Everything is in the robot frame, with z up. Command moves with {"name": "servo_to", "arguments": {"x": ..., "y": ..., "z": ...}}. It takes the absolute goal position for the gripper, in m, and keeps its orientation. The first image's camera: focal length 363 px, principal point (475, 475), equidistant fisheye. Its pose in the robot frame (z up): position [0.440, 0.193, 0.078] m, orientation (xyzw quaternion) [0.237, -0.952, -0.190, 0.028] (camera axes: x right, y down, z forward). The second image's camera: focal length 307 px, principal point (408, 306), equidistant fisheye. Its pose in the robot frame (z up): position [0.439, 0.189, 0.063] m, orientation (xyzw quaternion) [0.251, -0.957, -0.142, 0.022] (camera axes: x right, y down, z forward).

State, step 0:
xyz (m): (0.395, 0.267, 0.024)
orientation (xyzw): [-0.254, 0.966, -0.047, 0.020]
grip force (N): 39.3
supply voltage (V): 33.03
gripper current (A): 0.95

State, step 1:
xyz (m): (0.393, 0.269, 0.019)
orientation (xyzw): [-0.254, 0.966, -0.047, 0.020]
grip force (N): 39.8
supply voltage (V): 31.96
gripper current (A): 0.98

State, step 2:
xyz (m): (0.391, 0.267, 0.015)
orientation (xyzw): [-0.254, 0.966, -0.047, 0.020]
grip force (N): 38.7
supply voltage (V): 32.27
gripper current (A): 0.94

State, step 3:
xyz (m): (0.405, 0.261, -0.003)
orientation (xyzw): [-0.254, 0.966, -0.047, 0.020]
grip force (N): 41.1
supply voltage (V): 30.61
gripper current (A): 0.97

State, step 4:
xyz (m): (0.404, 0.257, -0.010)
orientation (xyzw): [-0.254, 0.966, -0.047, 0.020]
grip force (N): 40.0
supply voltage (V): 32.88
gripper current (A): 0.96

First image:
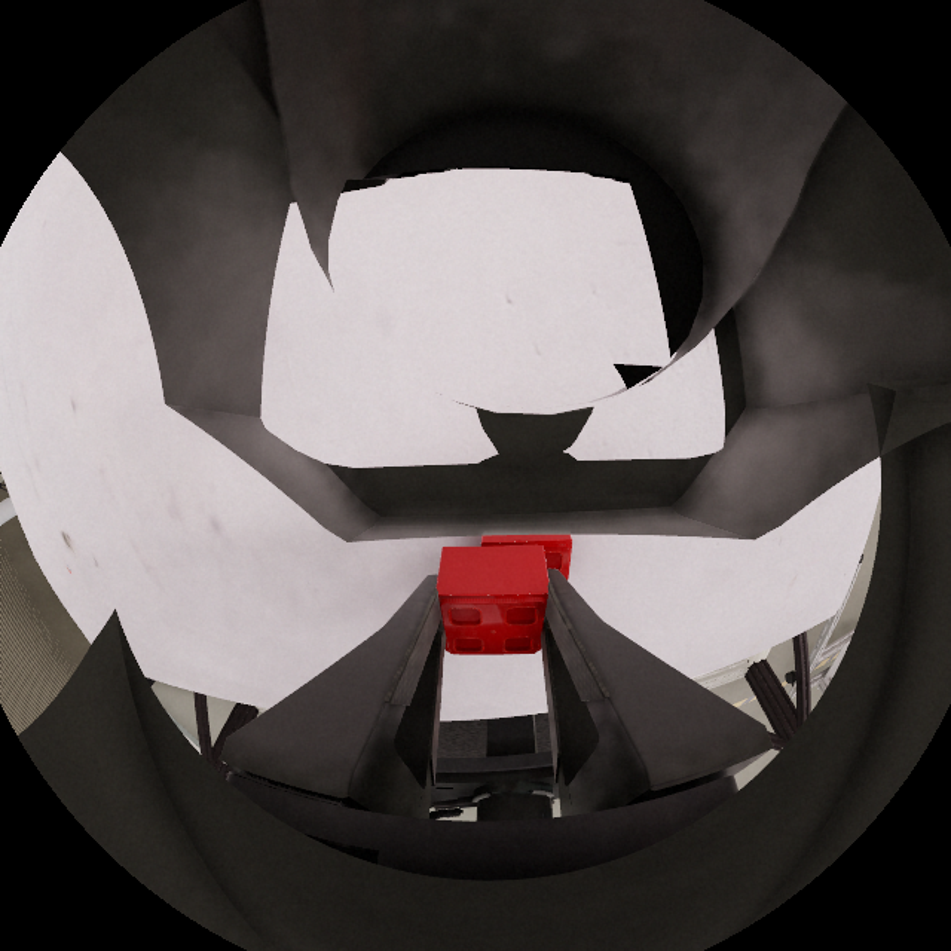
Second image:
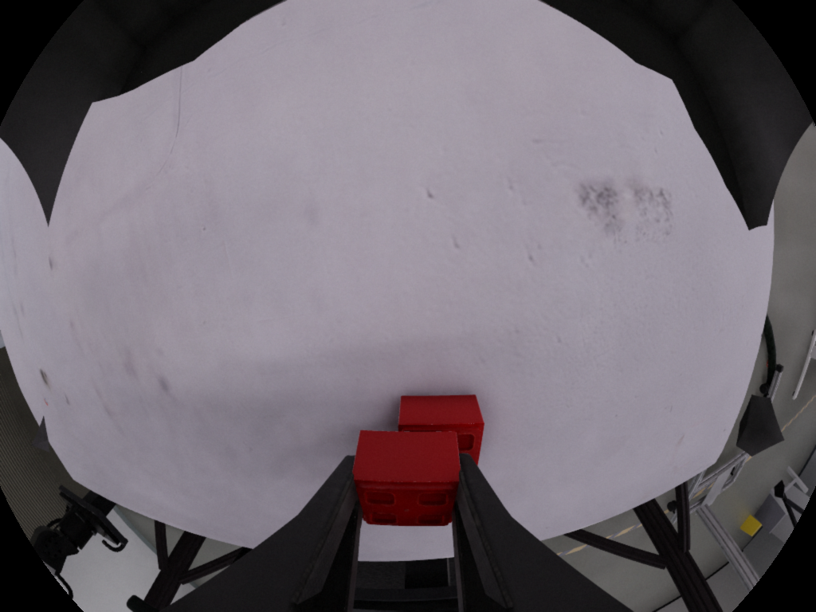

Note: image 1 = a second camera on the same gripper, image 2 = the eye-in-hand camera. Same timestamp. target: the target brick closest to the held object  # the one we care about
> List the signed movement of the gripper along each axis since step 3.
(-0.001, -0.004, -0.007)

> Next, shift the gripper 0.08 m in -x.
{"name": "servo_to", "arguments": {"x": 0.324, "y": 0.257, "z": -0.010}}
